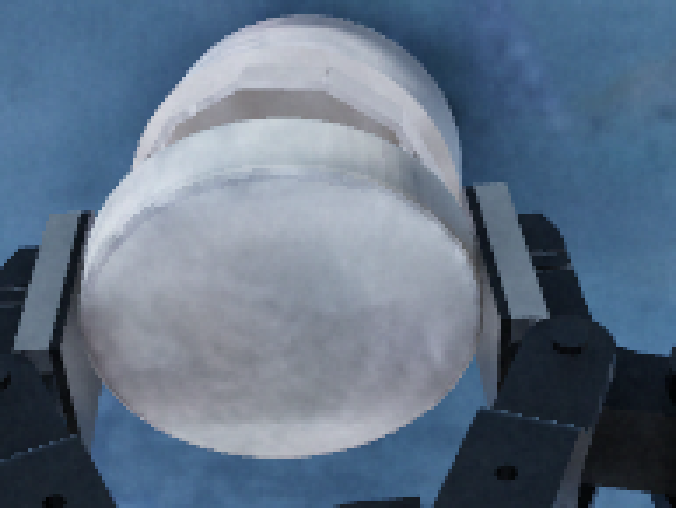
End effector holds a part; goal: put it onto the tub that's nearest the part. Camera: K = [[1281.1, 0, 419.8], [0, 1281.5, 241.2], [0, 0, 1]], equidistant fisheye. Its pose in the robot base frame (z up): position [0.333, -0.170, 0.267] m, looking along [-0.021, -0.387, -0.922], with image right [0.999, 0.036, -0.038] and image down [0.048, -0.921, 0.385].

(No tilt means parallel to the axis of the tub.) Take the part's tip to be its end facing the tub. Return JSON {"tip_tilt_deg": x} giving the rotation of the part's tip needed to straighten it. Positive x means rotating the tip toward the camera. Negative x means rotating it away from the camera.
{"tip_tilt_deg": -15}

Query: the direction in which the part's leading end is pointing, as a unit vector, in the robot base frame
[-0.15, 0.31, -0.94]

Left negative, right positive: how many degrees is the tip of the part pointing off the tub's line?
-14°

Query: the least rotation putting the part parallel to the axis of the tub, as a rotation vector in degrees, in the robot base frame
[-18, -9, 0]

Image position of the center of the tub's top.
(284, 232)

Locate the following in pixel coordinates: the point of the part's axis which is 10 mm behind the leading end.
(282, 320)

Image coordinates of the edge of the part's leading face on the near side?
(348, 121)

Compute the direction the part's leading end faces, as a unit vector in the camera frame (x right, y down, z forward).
[-0.10, -0.66, 0.75]

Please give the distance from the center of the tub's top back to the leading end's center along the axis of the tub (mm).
15.2 mm

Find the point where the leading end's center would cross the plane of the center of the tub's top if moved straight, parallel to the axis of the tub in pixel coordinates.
(293, 234)
